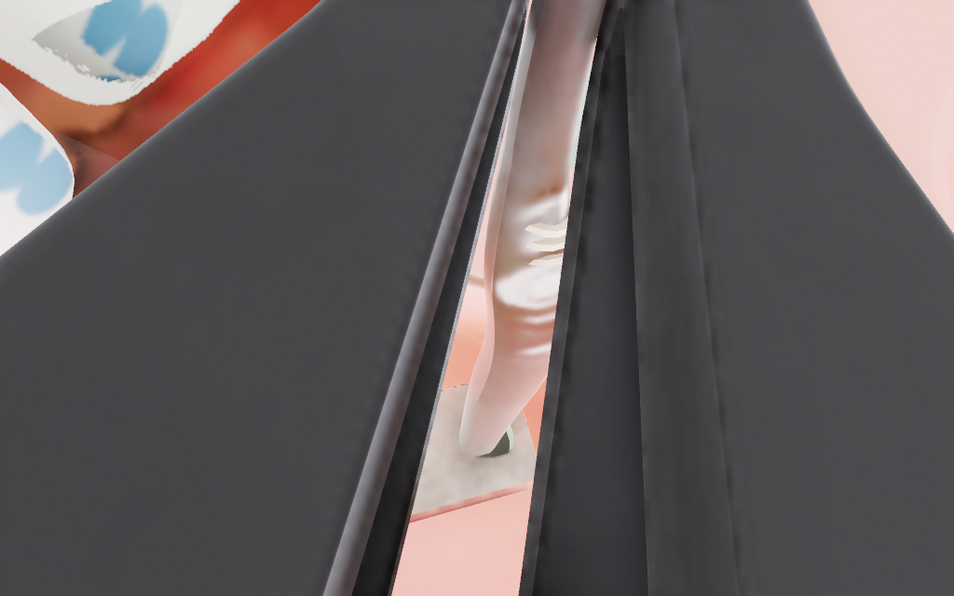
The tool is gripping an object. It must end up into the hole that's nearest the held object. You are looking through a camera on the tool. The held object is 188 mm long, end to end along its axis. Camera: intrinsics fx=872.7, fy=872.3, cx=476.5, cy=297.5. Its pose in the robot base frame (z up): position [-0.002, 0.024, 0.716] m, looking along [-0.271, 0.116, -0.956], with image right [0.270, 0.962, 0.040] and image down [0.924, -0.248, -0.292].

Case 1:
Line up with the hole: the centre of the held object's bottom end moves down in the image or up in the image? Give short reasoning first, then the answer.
Bottom at (477, 440), hole at (490, 437)
Gap along the axis ≈ 5.2 mm
Pushed straight in, it lands at (476, 443)
Its miss has a component of 6.4 px down in the image
Scale that way ≈ 4.4 px/mm
Offset = 6.4 / 4.4 = 1.5 mm
=> up

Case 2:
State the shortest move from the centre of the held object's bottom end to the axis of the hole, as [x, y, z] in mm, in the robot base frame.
[-0.5, 3.5, 0.0]

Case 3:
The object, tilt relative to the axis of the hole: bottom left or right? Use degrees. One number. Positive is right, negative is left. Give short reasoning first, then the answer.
Bottom at (477, 440)
50 mm back along its center line: (496, 379)
If it were straight, that would be at (489, 399)
The difference has a component of 7.6 px right
At about 5.95 px/mm, that's 7.6 / 5.95 = 1.3 mm
Its top leans asin(1.3 / 50) = 1° that way, so its bottom points left
=> -1

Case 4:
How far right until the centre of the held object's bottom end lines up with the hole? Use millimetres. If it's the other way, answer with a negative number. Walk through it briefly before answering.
Bottom at (477, 440), hole at (490, 437)
Gap along the axis ≈ 5.2 mm
Pushed straight in, it lands at (476, 443)
Its miss has a component of 14.1 px left
Scale that way ≈ 4.38 px/mm
Offset = 14.1 / 4.38 = 3.2 mm
=> 3.2

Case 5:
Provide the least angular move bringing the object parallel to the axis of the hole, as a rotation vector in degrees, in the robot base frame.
[2, 3, 0]

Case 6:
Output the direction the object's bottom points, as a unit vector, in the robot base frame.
[0.06, -0.04, -1.00]

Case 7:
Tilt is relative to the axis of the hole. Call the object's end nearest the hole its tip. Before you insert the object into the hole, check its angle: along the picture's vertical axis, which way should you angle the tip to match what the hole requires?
Up

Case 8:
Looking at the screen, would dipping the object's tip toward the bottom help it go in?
No
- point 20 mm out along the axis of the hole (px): (495, 423)
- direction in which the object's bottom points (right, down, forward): [-0.07, 0.36, 0.93]
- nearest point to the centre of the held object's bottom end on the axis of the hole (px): (491, 433)
